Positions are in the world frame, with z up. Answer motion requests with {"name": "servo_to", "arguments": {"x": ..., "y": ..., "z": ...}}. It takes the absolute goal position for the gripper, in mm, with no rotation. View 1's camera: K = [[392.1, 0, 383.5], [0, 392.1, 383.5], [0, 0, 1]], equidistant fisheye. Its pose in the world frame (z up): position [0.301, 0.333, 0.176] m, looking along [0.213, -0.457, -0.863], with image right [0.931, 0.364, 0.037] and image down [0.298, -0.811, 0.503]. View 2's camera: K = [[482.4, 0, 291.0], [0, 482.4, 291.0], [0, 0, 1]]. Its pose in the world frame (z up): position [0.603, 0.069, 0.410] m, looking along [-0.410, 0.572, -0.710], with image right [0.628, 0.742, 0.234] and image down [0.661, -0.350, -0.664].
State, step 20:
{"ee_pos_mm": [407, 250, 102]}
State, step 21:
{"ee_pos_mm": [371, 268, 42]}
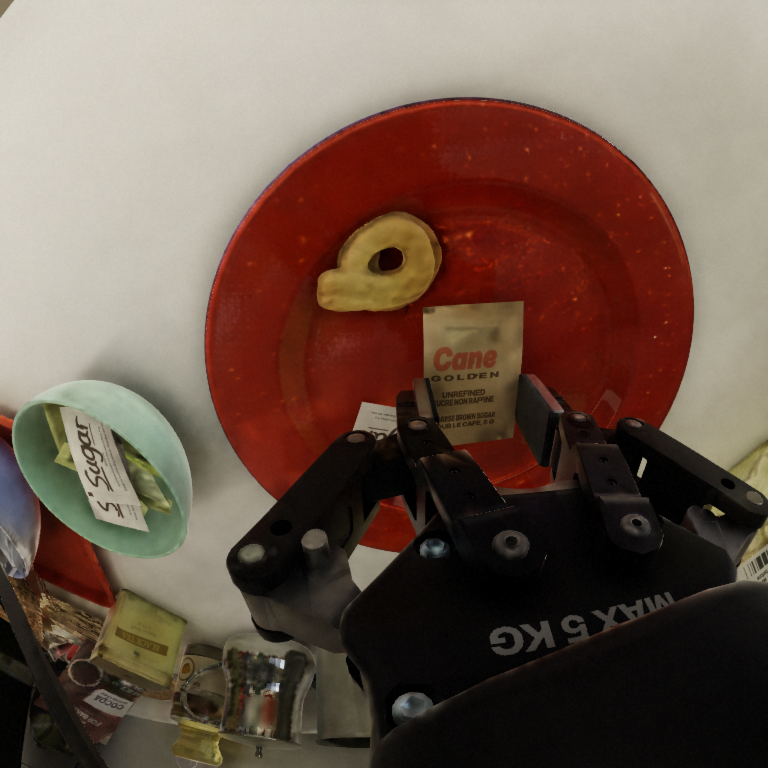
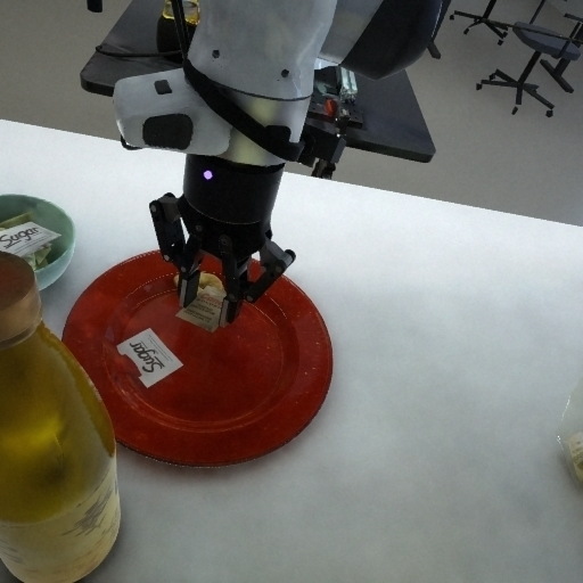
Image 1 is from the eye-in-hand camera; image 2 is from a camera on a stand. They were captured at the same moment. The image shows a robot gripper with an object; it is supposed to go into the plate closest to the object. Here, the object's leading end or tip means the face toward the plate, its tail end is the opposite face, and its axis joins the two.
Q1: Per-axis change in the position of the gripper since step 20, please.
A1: [-36, 18, -60]
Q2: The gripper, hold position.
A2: {"name": "servo_to", "arguments": {"x": 371, "y": 268, "z": 42}}
